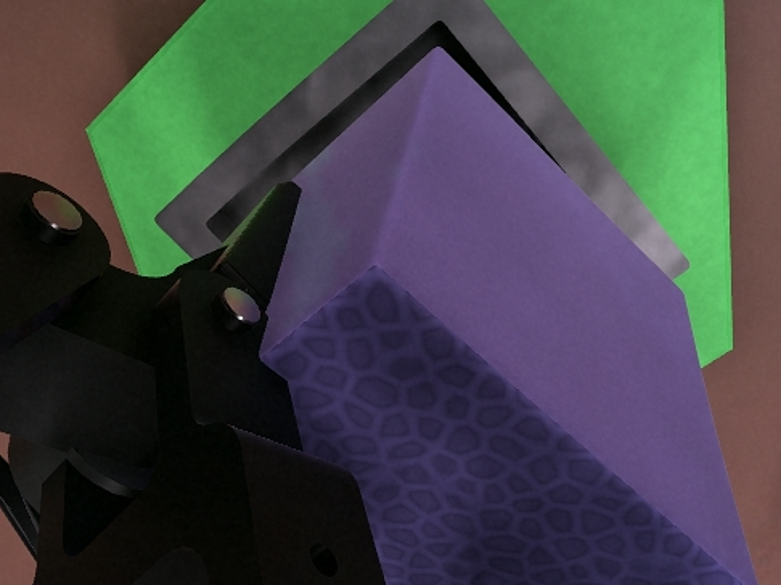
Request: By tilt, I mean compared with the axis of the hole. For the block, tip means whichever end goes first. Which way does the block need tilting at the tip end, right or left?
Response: Left
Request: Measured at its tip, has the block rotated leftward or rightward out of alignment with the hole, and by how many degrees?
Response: Rightward, 3°
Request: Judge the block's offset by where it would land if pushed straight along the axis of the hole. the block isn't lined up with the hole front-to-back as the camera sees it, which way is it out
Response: forward, toward the camera
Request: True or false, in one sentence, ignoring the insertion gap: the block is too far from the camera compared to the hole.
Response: False, it is not too far from the camera.
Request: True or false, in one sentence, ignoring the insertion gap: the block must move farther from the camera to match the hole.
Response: True, it must move farther from the camera.
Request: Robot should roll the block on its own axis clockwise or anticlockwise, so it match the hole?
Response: clockwise
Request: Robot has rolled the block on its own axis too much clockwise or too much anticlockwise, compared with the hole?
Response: anticlockwise
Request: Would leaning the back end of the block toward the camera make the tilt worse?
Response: No
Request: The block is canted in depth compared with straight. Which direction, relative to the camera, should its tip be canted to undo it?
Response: Away from the camera
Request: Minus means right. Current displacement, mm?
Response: -4 mm
